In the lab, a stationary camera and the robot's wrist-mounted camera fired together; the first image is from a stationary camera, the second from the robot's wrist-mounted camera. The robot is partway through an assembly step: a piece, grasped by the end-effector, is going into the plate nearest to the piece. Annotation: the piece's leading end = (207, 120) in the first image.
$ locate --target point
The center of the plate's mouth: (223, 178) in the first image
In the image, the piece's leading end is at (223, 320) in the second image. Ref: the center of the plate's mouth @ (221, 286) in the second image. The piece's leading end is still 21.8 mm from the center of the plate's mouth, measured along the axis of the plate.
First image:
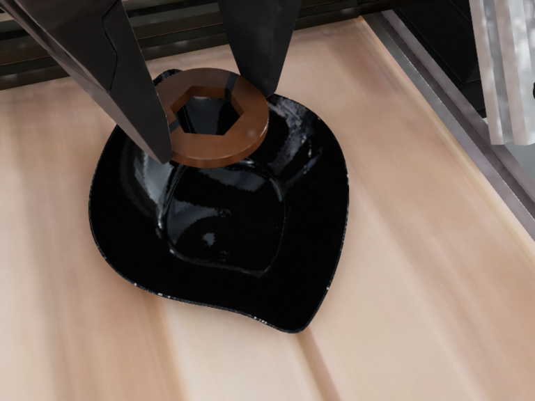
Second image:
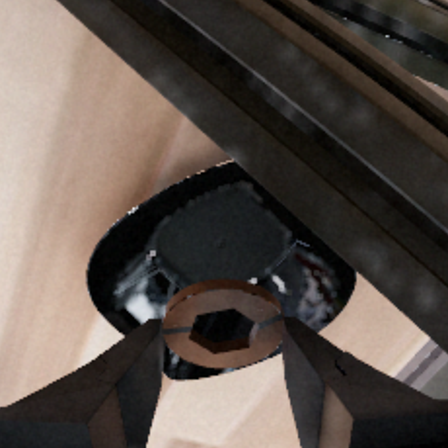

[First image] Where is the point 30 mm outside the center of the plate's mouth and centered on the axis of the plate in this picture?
(222, 117)

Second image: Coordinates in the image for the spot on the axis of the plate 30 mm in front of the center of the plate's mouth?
(221, 357)

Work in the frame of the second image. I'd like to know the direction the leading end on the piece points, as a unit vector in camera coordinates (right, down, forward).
[-0.03, -0.59, 0.81]

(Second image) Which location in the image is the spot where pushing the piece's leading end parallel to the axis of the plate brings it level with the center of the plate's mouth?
(223, 270)

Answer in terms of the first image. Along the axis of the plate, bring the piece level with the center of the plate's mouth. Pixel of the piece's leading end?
(210, 163)

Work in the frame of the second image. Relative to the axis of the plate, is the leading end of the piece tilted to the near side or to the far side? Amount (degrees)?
0 degrees

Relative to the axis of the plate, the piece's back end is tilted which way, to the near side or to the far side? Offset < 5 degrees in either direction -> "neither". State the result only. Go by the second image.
neither

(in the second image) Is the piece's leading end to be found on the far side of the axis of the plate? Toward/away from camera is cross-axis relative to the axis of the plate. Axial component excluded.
No

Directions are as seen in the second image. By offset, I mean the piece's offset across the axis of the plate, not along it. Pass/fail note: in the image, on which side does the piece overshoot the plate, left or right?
Right

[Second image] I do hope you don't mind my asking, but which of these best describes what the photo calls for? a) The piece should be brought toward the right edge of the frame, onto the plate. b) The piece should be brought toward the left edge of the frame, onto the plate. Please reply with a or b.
b
